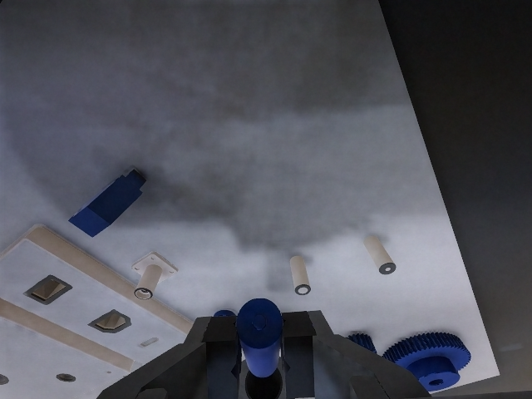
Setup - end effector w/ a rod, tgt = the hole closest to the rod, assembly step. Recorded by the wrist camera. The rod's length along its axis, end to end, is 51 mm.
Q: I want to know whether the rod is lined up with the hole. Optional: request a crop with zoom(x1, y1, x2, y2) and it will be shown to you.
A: zoom(130, 209, 320, 399)
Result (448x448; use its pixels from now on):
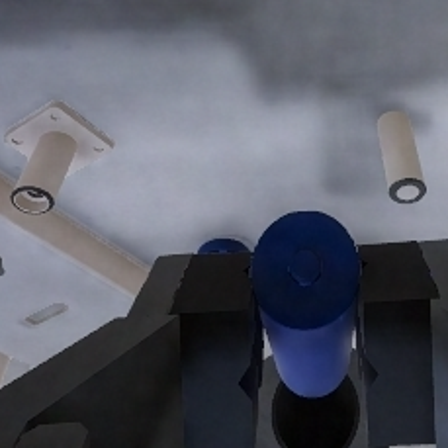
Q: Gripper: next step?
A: Tilt the rod's back end 14° away from the camera, pivoting on its leading end. Shift the rod 4 mm towards the camera. Then slide it straight in.
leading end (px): (312, 351)
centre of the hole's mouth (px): (315, 408)
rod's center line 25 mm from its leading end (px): (310, 316)
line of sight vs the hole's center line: 21°
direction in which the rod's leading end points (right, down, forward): [0.01, 0.70, 0.71]
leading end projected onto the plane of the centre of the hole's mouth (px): (315, 386)
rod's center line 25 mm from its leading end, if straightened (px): (307, 278)
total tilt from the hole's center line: 14°
